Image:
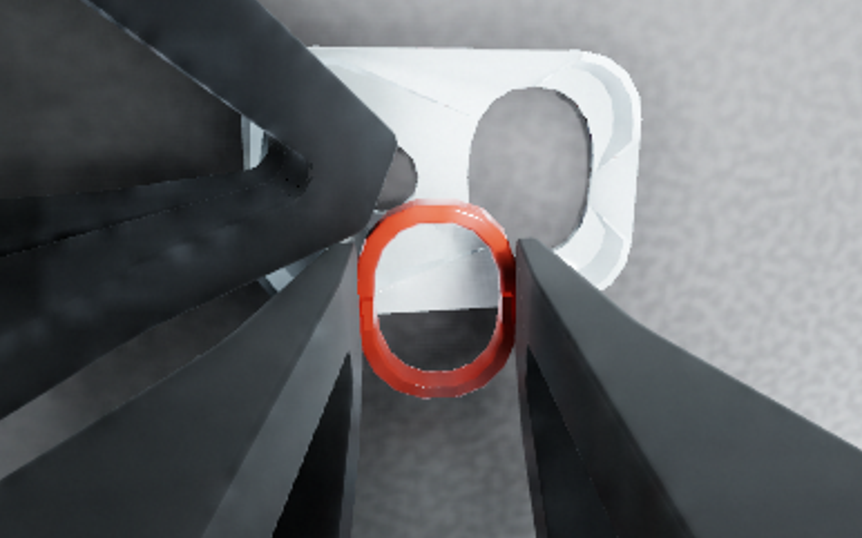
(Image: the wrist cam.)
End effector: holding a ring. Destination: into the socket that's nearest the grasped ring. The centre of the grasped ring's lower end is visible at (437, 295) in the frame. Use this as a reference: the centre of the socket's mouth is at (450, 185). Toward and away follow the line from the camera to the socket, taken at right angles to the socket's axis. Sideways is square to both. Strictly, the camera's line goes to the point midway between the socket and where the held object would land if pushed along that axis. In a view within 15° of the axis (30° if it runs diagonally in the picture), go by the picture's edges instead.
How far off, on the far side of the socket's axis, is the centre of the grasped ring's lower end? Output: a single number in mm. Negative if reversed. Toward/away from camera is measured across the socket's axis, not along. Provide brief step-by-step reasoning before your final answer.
Leading end at (437, 295), socket at (450, 185)
Gap along the axis ≈ 3.1 mm
Pushed straight in, it lands at (434, 287)
Its miss has a component of 86.1 px further from the camera
Scale that way ≈ 6.83 px/mm
Offset = 86.1 / 6.83 = 12.6 mm
=> 12.6
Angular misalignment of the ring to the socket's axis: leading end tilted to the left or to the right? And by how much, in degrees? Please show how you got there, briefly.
Leading end at (437, 295)
10 mm back along its center line: (438, 328)
If it were straight, that would be at (448, 324)
The difference has a component of 10.3 px to the left
At about 8.03 px/mm, that's 10.3 / 8.03 = 1.3 mm
Its back end leans asin(1.3 / 10) = 7° that way, so its leading end points to the right
=> 7° right
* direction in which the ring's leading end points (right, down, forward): [-0.10, -0.35, 0.93]
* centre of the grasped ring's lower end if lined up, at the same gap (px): (454, 191)
